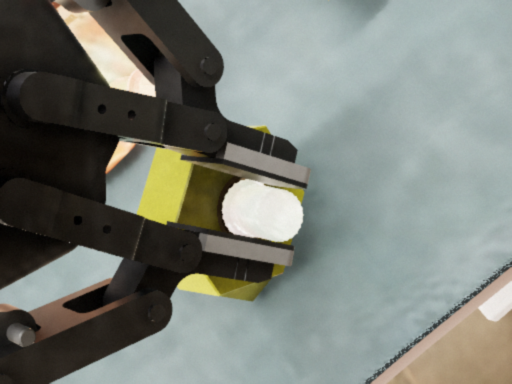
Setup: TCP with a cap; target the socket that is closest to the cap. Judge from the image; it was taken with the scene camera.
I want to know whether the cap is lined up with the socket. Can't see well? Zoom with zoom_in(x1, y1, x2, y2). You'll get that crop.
zoom_in(190, 140, 360, 310)
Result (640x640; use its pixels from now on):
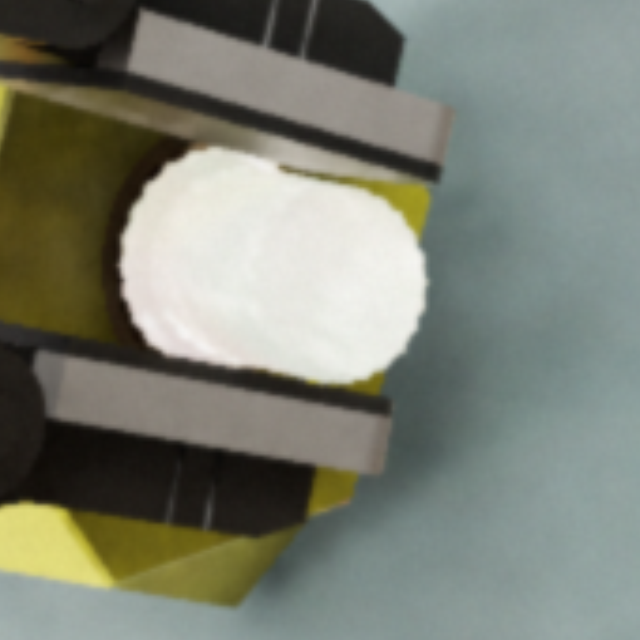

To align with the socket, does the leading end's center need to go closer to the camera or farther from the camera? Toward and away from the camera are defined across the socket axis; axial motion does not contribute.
farther

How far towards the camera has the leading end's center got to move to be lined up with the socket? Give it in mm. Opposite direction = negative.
-3

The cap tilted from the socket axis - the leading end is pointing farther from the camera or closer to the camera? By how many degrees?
farther, 11.1 degrees

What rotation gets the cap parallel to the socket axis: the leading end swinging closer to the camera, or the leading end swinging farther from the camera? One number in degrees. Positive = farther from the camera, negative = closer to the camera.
-11.1
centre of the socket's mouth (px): (203, 260)
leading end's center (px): (209, 257)
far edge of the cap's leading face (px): (303, 264)
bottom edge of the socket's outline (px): (195, 379)
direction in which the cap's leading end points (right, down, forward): [-0.53, -0.07, 0.85]
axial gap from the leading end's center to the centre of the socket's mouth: 4 mm
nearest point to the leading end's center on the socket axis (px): (234, 262)
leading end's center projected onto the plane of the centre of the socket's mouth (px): (178, 254)
